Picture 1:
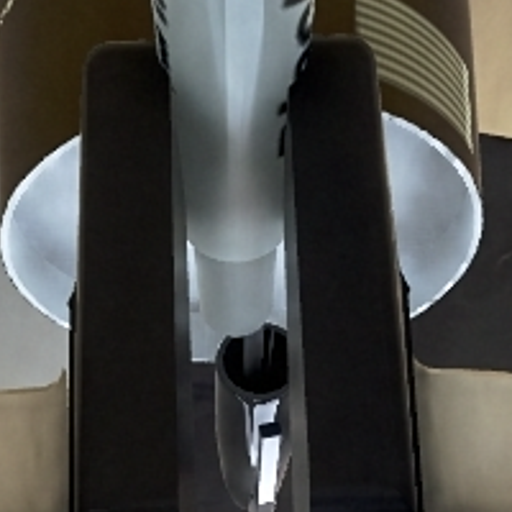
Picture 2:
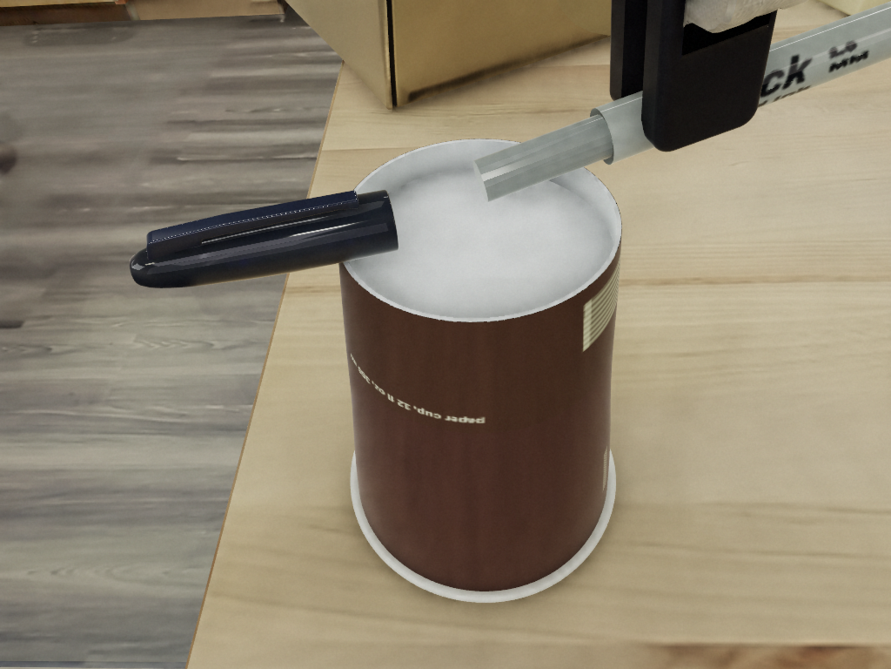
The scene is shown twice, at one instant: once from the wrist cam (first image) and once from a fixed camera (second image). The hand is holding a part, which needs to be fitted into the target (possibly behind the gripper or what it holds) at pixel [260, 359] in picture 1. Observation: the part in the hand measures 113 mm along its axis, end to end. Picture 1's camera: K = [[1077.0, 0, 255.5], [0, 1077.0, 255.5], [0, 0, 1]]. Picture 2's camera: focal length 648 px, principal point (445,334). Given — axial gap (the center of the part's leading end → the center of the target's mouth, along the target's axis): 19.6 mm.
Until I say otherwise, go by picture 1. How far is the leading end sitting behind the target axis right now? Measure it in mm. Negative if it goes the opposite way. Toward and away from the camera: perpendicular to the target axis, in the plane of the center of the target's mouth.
-2.7
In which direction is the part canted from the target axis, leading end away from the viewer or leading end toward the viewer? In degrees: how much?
Away, 10.5°
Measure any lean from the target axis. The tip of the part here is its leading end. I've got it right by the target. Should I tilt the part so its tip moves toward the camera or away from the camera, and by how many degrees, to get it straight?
Tip toward the camera, 10.5°
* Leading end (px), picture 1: (235,302)
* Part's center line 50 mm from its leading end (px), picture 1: (234,78)
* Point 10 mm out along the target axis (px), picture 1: (262,323)
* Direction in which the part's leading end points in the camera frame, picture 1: [-0.01, 0.39, 0.92]
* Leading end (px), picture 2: (480,181)
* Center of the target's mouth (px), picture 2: (392,220)
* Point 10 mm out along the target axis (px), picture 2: (440,210)
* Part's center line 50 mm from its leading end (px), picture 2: (707,97)
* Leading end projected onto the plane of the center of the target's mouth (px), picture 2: (387,199)
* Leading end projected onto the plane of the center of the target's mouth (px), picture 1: (234,376)
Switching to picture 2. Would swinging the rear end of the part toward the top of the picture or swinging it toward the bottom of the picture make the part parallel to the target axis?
Down
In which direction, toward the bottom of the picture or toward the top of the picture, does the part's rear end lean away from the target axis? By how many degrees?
Up, 9.0°
